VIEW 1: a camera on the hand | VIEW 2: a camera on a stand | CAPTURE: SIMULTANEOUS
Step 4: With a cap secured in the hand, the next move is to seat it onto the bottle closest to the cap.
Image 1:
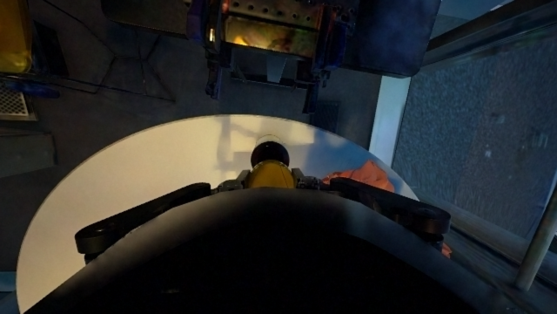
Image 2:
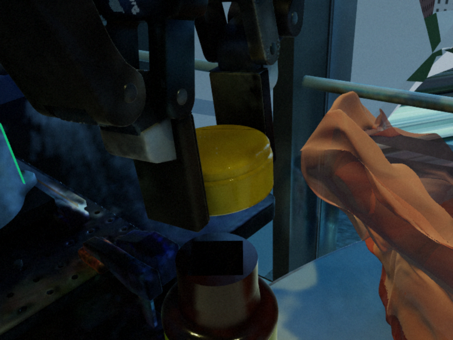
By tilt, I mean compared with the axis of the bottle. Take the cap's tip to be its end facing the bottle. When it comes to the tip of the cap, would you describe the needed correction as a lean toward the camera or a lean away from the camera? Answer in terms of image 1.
Toward
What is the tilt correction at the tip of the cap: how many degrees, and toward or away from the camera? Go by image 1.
5° toward the camera
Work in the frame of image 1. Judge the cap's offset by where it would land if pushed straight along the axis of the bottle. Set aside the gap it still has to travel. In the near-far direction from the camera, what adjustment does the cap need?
Move it nearer the camera.
